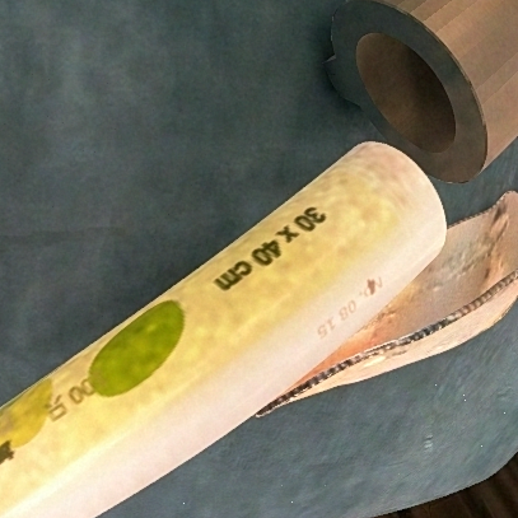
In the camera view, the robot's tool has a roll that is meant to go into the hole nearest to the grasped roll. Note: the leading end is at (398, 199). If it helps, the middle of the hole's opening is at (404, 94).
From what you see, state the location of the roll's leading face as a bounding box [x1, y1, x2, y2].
[351, 139, 448, 255]

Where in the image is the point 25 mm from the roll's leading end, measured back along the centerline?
(344, 245)

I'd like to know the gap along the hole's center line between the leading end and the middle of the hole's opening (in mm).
29.5

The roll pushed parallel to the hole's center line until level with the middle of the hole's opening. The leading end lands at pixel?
(456, 148)

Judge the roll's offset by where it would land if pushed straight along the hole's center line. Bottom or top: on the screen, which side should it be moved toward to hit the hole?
top

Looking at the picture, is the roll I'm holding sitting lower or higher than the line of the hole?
lower

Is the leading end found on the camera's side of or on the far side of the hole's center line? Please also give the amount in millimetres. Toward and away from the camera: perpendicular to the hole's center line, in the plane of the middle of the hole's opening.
5.6 mm to the camera's side

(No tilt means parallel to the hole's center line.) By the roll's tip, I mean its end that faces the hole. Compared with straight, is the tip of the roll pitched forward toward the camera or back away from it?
The tip is pitched back away from the camera.

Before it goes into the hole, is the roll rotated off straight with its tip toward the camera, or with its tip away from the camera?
It's rotated with its tip away from the camera.
